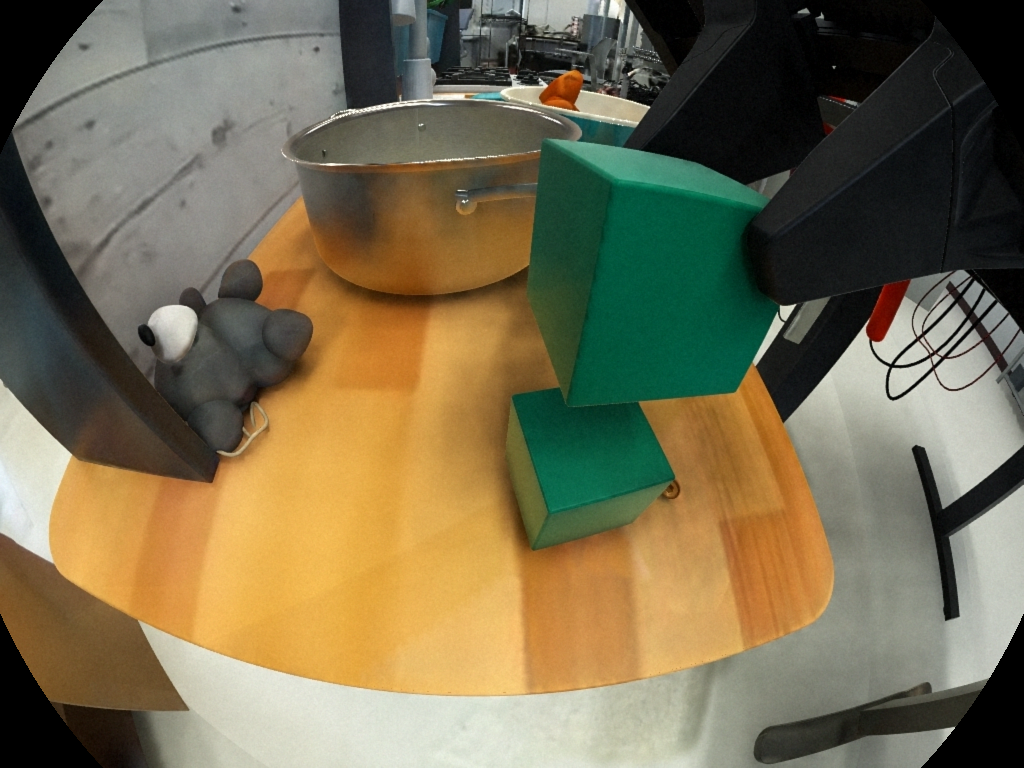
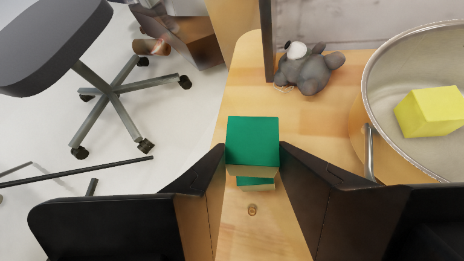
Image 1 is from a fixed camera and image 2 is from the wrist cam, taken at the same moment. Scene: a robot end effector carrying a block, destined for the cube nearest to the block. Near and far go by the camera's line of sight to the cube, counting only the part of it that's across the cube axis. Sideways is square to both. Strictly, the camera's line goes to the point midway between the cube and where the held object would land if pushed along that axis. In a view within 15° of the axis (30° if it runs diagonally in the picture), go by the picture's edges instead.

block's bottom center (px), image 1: (625, 339)
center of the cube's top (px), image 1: (593, 435)
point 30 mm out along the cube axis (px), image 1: (637, 333)
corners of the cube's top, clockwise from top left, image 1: (510, 392), (625, 374), (678, 478), (548, 514)
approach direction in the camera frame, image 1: [-0.07, 0.63, 0.77]
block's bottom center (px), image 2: (252, 155)
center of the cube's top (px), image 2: (253, 166)
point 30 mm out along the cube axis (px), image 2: (247, 153)
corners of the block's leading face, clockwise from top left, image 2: (232, 135), (273, 136), (274, 178), (229, 175)
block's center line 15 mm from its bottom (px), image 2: (252, 148)
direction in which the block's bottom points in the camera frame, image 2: [0.09, 0.43, 0.90]
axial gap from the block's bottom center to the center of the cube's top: 26.3 mm
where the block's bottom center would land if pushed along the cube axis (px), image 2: (256, 166)
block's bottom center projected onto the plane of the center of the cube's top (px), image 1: (590, 426)
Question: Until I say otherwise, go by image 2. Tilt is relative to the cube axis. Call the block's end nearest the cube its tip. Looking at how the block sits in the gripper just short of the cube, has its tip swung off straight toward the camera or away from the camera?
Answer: Its tip has swung 4.2° away from the camera.
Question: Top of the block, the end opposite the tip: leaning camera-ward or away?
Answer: Camera-ward
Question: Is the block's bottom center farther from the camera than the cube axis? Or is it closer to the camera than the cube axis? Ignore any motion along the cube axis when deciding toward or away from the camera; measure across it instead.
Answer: closer
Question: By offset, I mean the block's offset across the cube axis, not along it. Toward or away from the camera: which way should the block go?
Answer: Away from the camera
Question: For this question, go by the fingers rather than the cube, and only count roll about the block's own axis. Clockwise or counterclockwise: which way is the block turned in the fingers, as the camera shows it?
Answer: clockwise
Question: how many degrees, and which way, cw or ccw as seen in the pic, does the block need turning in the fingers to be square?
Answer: 6.6° ccw
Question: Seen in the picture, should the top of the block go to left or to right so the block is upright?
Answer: left
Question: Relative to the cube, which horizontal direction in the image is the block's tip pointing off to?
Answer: Left
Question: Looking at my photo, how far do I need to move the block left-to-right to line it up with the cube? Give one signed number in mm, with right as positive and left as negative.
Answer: -2.1 mm
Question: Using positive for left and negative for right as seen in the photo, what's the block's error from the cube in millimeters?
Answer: -2.1 mm
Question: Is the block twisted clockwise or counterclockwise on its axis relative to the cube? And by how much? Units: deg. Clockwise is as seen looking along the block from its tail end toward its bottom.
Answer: 5.6° clockwise
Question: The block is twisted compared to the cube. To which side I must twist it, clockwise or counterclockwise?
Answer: Counterclockwise
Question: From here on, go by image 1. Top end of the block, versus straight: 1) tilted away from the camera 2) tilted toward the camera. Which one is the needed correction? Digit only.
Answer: 2
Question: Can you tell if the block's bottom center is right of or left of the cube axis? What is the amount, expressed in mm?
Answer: 1.3 mm left
